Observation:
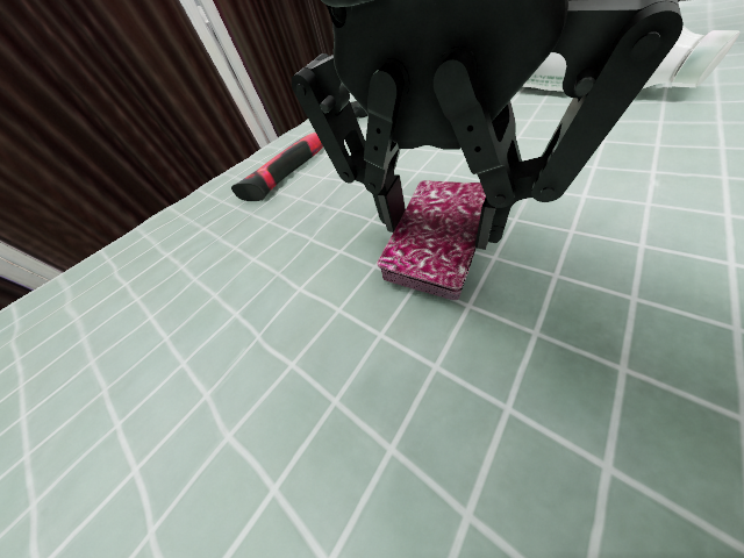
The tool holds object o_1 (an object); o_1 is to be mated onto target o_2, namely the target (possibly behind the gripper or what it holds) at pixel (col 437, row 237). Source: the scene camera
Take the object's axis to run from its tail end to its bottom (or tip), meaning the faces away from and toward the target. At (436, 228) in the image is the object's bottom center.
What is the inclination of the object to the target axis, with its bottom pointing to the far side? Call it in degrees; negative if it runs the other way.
9
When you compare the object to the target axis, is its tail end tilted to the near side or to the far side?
near side
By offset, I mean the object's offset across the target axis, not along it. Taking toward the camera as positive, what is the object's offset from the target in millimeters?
3 mm
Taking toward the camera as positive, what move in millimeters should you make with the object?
-3 mm
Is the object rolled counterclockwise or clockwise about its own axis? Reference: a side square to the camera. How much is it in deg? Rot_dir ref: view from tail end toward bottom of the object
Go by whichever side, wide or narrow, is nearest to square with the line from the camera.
clockwise, 21 degrees
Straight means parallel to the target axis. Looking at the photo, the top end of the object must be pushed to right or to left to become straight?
right
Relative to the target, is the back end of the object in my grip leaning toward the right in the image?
No
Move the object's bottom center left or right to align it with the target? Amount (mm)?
right, 1 mm
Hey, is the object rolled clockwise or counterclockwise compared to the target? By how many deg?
0 degrees
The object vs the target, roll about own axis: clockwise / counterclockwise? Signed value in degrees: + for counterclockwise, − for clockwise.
0
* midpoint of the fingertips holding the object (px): (437, 229)
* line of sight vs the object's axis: 40 degrees
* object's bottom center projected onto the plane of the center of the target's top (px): (436, 239)
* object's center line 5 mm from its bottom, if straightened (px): (437, 223)
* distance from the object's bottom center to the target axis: 3 mm
